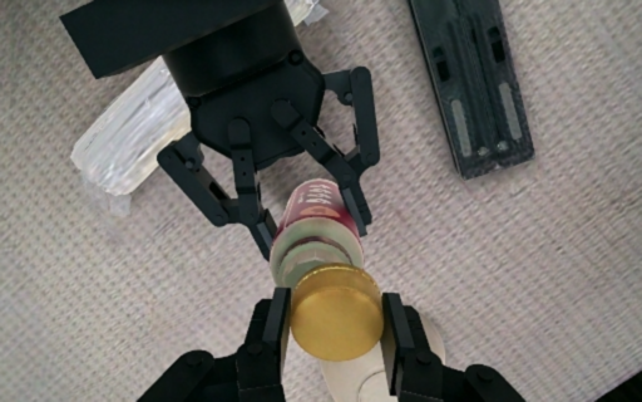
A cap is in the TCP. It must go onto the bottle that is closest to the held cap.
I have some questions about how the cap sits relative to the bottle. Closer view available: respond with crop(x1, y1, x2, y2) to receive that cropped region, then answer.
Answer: crop(230, 182, 450, 402)
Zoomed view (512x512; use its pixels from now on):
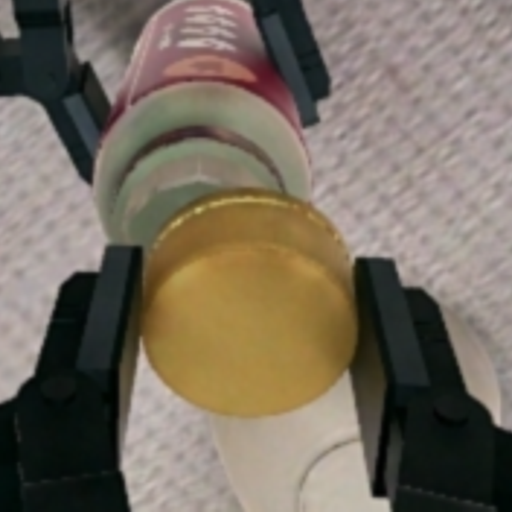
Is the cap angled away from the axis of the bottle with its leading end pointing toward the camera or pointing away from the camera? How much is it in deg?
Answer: Toward, 12°
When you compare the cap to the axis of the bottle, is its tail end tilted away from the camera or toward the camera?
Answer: Away
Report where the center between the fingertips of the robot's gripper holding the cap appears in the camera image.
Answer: (246, 310)
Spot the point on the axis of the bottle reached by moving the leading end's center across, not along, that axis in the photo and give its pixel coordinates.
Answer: (198, 275)
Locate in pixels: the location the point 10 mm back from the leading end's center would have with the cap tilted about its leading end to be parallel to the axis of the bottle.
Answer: (250, 299)
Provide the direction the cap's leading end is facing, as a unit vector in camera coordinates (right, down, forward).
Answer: [0.03, -0.42, 0.91]
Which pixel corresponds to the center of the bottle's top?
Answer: (199, 256)
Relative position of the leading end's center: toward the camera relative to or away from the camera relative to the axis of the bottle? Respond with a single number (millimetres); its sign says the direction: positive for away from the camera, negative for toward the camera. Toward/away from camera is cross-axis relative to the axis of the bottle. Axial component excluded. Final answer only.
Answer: 0
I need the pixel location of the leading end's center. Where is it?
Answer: (248, 274)
